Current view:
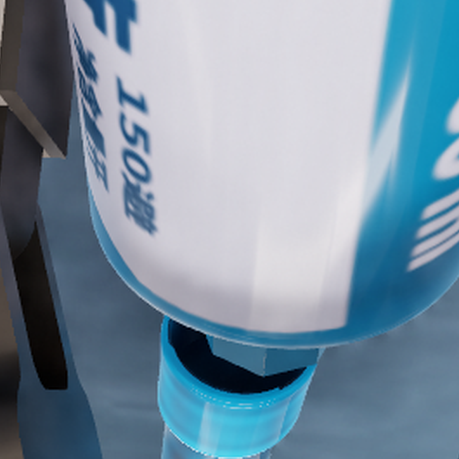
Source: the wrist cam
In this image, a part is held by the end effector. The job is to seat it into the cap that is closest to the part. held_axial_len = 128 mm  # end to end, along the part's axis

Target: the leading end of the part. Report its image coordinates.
(267, 318)
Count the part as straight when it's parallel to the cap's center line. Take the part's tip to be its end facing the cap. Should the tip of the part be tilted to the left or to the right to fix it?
The tip should be tilted to the left.
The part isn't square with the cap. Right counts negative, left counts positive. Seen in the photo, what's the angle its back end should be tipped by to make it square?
-5°
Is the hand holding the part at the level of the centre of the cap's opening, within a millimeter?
no
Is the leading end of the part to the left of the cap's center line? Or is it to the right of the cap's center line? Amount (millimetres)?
3 mm right
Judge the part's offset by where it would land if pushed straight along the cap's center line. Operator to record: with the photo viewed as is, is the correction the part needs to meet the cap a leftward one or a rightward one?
Leftward
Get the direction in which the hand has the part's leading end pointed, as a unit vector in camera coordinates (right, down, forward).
[0.06, 0.64, 0.76]
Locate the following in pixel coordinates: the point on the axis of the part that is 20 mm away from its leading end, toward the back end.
(276, 218)
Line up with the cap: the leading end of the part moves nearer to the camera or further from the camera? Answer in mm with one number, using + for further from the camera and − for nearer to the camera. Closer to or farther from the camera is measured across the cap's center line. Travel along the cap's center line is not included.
+2
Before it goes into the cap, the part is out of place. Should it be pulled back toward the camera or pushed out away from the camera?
Pushed out
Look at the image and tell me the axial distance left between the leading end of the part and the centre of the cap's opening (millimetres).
7
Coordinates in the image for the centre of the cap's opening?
(241, 332)
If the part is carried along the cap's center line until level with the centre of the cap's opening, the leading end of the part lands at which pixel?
(260, 346)
